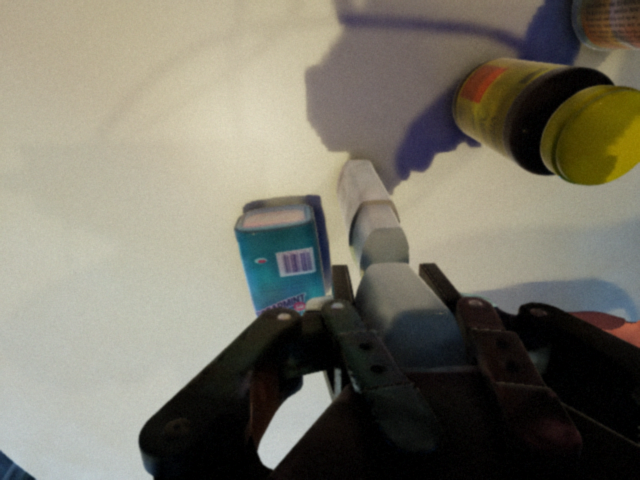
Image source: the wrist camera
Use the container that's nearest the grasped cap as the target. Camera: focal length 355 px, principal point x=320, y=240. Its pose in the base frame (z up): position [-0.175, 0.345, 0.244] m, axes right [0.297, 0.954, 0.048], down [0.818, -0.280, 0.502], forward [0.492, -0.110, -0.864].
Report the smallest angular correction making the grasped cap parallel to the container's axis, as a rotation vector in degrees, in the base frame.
[5, 15, 0]
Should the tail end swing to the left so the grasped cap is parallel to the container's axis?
yes
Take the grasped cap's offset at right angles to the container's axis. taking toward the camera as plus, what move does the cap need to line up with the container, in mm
+1.0 mm
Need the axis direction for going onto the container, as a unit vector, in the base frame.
[0.00, 0.00, -1.00]
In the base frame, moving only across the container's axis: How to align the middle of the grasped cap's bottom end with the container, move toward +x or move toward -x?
-x
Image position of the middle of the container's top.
x=384, y=263
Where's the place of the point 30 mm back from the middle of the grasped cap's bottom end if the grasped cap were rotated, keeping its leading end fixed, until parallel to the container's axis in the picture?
x=405, y=373
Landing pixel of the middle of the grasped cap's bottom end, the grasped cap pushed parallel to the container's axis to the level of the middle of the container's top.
x=373, y=268
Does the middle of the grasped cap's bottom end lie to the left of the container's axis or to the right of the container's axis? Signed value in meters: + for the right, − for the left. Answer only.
-0.0062
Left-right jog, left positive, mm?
-6.2 mm
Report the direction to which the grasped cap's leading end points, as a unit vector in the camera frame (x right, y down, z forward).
[-0.05, -0.25, 0.97]
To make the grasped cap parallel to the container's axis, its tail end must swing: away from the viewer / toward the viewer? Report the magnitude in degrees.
away, 15°
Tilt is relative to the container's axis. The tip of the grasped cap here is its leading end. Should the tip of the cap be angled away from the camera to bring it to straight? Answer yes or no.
no
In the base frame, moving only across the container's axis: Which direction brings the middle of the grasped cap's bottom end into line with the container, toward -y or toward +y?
+y
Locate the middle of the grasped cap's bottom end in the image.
x=387, y=314
